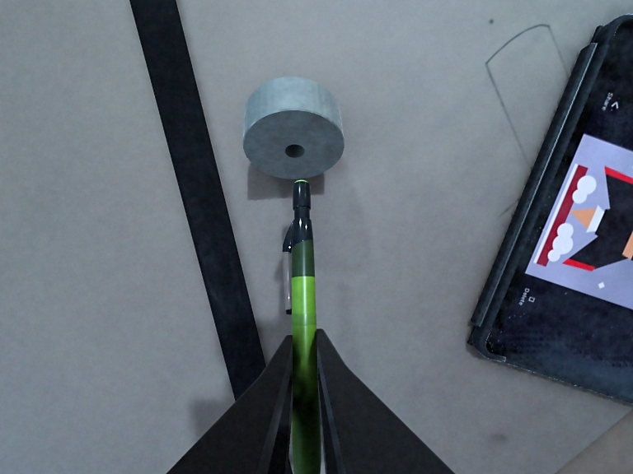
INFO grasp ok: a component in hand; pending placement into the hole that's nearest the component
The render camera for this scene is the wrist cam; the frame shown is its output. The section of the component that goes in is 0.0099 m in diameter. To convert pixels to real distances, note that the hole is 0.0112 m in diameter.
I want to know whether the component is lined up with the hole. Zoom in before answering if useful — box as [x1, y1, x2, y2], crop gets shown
[250, 120, 370, 240]
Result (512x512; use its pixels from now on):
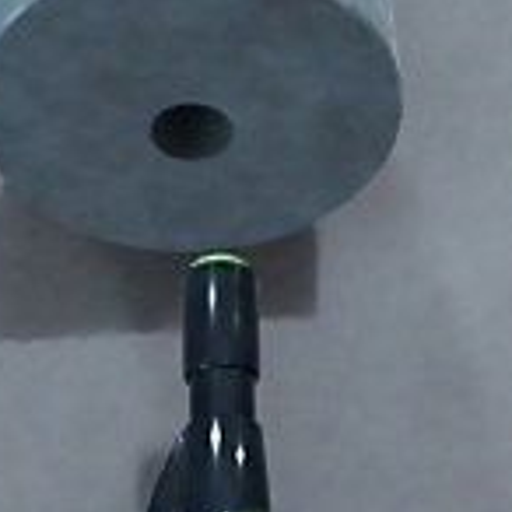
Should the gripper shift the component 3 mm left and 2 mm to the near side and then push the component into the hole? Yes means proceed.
No. Swing the component's rear end 3 degrees to the near side, pivoting on its leading end. Then make that move, and guide it straight in.
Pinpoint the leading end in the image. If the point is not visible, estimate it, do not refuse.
(219, 266)
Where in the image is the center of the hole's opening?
(192, 133)
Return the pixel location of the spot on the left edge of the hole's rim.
(149, 134)
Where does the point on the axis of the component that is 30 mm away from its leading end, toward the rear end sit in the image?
(224, 487)
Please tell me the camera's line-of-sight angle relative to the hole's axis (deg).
50 degrees
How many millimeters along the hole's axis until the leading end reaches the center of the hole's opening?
19 mm
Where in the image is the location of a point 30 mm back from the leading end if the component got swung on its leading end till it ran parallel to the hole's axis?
(231, 483)
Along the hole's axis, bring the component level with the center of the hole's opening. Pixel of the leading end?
(212, 143)
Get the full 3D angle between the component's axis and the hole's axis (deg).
4 degrees
